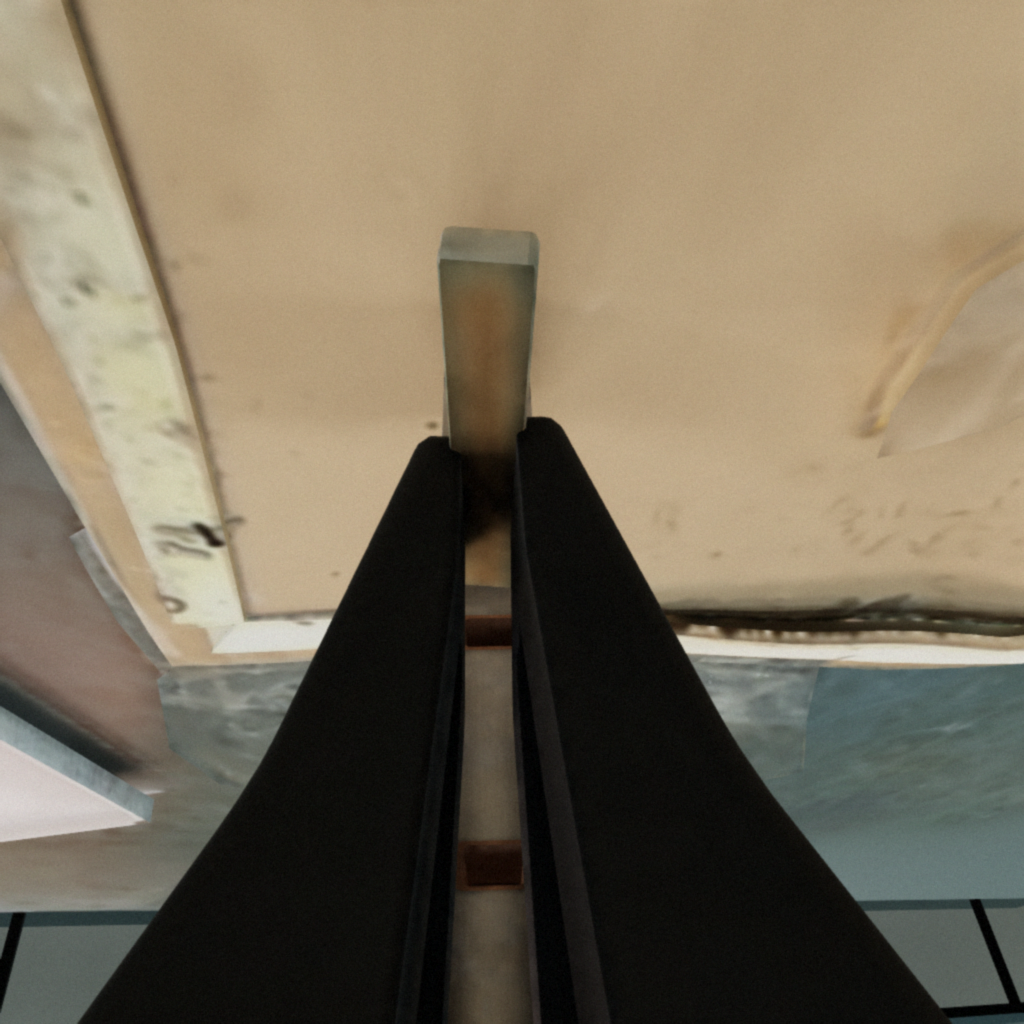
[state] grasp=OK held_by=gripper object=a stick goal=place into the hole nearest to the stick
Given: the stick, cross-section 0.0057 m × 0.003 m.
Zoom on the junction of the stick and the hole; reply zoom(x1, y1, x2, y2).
zoom(310, 350, 680, 720)
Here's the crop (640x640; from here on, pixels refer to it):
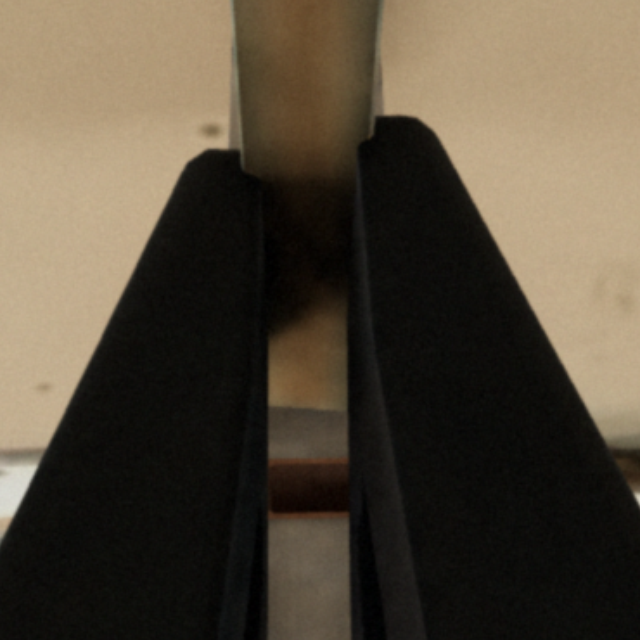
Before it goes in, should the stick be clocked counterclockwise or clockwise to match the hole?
counterclockwise
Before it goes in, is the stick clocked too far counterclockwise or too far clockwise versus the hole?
clockwise
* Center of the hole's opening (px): x=313, y=487
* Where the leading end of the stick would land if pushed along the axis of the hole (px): x=308, y=485
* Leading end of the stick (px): x=306, y=389
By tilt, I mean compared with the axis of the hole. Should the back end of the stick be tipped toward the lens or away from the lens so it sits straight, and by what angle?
Away from the lens, 7°
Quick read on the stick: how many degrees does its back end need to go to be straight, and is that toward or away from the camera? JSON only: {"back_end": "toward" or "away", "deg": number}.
{"back_end": "away", "deg": 7}
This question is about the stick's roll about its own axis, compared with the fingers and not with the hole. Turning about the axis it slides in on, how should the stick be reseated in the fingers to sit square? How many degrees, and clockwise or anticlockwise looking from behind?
5 degrees anticlockwise
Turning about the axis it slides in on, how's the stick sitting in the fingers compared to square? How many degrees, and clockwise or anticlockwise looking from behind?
5 degrees clockwise
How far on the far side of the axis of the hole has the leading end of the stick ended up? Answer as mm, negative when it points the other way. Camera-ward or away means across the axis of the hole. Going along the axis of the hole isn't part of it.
0.2
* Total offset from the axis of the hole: 0.4 mm
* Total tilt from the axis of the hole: 7°
